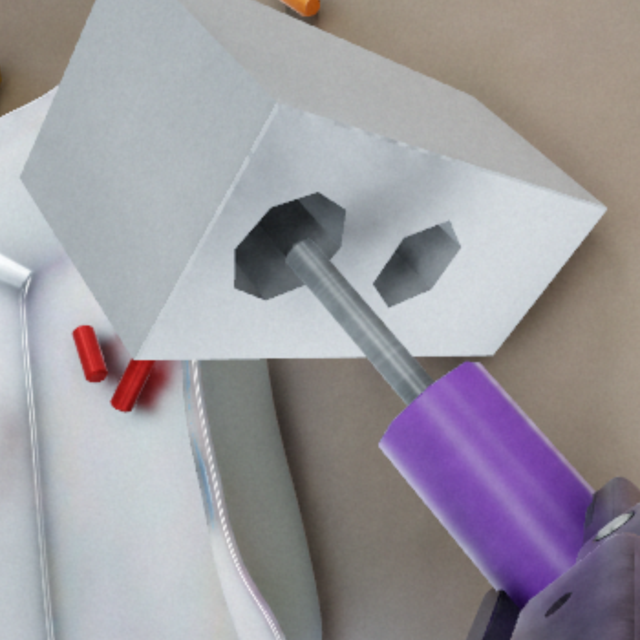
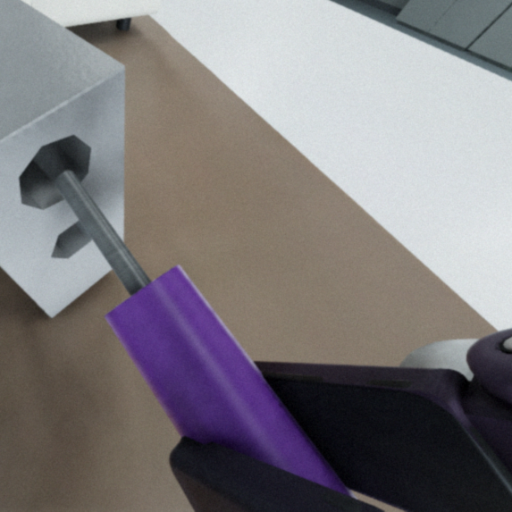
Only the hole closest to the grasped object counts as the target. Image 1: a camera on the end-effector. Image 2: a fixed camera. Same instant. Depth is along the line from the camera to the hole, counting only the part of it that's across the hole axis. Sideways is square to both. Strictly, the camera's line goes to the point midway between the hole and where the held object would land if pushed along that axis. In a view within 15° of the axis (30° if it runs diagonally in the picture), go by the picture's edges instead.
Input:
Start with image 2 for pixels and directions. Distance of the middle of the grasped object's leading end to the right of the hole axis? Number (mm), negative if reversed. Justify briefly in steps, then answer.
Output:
Leading end at (62, 176), hole at (57, 175)
Gap along the axis ≈ 1.1 mm
Pushed straight in, it lands at (59, 173)
Its miss has a component of 3.2 px to the right
Scale that way ≈ 3.7 px/mm
Offset = 3.2 / 3.7 = 0.9 mm
Answer: 0.9

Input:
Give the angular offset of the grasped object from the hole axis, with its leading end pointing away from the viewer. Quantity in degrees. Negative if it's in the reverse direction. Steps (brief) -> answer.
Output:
If it were straight, the grasped object would be seen about 54° from end-on
It's seen about 63° from end-on
Its rear end leans 63 - 54 = 9° away from the viewer, so its leading end points toward the viewer
Answer: -9

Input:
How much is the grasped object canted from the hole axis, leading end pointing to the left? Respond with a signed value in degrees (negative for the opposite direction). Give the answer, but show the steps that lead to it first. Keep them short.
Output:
Leading end at (62, 176)
50 mm back along its center line: (179, 342)
If it were straight, that would be at (209, 323)
The difference has a component of 37.3 px to the left
At about 4.76 px/mm, that's 37.3 / 4.76 = 7.8 mm
Its rear end leans asin(7.8 / 50) = 9° that way, so its leading end points to the right
Answer: -9
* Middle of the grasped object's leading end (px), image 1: (296, 248)
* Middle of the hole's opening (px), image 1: (290, 248)
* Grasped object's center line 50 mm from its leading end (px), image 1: (485, 469)
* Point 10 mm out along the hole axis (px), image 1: (321, 284)
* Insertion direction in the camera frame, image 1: [-0.58, -0.65, 0.49]
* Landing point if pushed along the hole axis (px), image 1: (293, 244)

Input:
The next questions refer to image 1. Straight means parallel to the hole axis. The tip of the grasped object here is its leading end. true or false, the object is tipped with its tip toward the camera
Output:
true

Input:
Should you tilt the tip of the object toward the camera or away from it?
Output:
away
